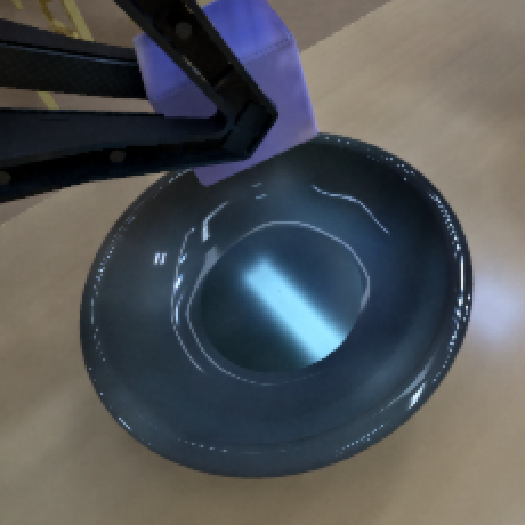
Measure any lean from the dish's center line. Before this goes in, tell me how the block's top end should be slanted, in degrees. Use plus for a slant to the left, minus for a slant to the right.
-7°
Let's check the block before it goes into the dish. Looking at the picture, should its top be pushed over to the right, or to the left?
Right
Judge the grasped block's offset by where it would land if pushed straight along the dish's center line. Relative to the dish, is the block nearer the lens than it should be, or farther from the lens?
Farther
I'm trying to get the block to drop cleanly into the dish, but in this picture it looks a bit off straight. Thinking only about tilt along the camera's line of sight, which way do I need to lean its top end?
Away from the camera
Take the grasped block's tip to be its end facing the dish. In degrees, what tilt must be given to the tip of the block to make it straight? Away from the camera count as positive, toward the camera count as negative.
-3°
